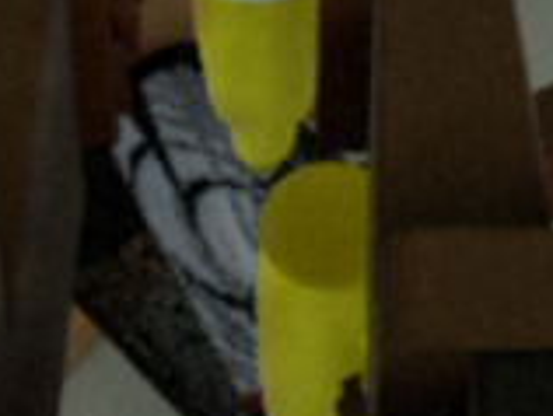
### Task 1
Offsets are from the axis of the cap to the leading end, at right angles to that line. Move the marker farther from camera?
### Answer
Yes

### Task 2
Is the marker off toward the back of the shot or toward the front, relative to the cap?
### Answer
Toward the front

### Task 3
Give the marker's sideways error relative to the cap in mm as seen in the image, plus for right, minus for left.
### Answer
-6.0 mm

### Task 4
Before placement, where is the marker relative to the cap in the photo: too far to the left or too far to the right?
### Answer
It's too far to the left.
